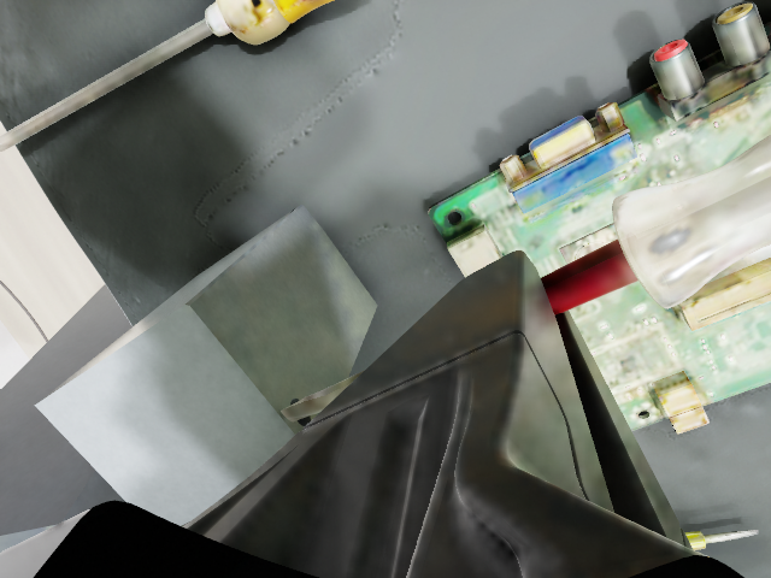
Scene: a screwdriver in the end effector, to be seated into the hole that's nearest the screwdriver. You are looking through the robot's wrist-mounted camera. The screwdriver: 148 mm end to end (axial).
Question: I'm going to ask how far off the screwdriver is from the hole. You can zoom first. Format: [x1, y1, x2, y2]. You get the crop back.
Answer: [230, 340, 360, 470]
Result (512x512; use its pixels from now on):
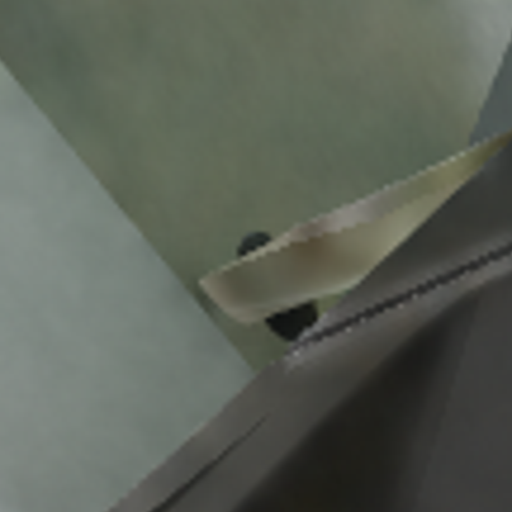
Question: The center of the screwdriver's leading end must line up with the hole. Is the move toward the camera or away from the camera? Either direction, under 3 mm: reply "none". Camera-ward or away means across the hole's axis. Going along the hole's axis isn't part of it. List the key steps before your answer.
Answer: Leading end at [222, 302], hole at [278, 287]
Gap along the axis ≈ 0.6 mm
Pushed straight in, it lands at [212, 308]
Its miss has a component of 68.5 px toward the camera
Scale that way ≈ 11.78 px/mm
Offset = 68.5 / 11.78 = 5.8 mm
=> away
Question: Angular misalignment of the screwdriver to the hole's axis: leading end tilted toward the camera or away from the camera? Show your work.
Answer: Leading end at [222, 302]
10 mm back along its center line: [371, 236]
If it were straight, that would be at [389, 214]
The difference has a component of 21.7 px toward the camera
At about 11.2 px/mm, that's 21.7 / 11.2 = 1.9 mm
Its back end leans asin(1.9 / 10) = 11° that way, so its leading end points away from the camera
=> away
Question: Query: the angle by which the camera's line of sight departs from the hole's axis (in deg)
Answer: 57°
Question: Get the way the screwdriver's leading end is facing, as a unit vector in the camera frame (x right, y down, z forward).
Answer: [-0.75, 0.41, 0.52]
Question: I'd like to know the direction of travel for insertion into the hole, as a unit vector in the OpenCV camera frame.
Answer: [-0.81, 0.48, 0.34]
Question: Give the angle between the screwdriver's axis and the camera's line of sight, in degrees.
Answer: 45°
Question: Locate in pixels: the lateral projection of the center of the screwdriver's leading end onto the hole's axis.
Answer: [288, 282]
